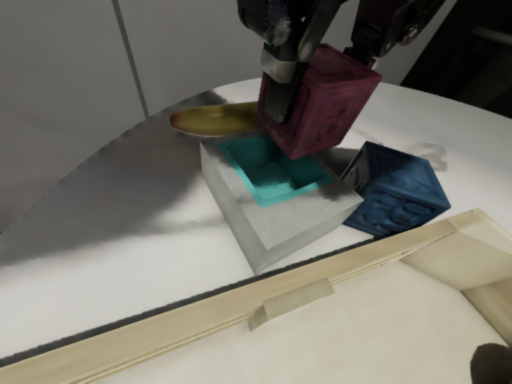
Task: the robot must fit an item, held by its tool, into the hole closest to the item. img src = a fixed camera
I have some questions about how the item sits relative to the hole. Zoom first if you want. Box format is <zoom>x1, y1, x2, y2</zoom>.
<zoom>190, 0, 460, 270</zoom>
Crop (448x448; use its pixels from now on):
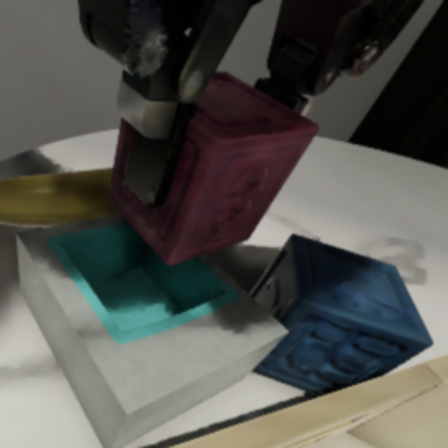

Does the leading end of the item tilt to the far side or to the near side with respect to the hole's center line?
far side

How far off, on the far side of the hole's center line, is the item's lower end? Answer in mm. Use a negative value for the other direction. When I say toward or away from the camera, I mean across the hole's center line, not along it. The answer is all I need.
32.8

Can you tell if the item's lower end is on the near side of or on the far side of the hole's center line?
far side

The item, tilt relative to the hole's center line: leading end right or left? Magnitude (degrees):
left, 1 degree
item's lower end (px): [177, 220]
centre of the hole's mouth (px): [142, 268]
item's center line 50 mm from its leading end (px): [220, 109]
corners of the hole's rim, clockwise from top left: [58, 242], [155, 222], [229, 295], [123, 334]
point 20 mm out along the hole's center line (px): [153, 231]
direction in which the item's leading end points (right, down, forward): [-0.16, 0.59, 0.79]
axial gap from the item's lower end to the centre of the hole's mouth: 9.7 mm
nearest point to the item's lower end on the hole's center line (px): [147, 251]
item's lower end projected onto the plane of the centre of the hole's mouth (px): [171, 236]
